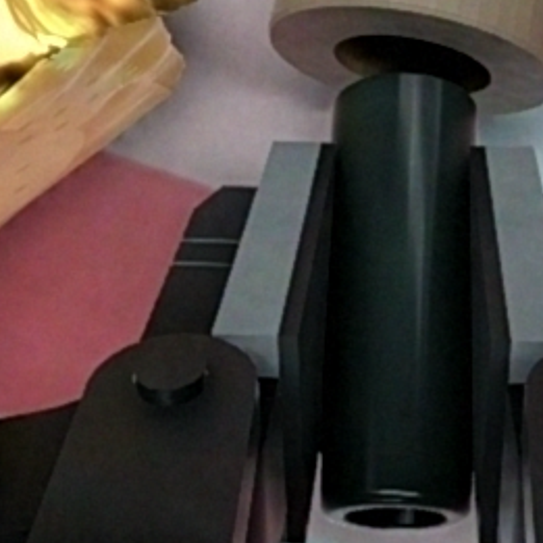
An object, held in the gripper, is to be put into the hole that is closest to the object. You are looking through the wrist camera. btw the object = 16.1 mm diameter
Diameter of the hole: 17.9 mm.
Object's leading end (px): (404, 110)
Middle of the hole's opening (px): (412, 66)
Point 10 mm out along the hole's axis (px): (395, 152)
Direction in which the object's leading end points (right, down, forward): [0.02, -0.88, 0.48]
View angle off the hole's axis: 71°
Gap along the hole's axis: 5.1 mm
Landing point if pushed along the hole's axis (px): (412, 67)
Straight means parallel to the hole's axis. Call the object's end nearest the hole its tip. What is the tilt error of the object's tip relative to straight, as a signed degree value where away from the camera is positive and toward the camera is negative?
+15°
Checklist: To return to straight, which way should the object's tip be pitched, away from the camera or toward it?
The tip should be pitched 15° toward the camera.
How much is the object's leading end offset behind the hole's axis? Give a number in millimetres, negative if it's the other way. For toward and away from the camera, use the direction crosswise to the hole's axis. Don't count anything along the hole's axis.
0.2
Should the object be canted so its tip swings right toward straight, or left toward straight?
Right
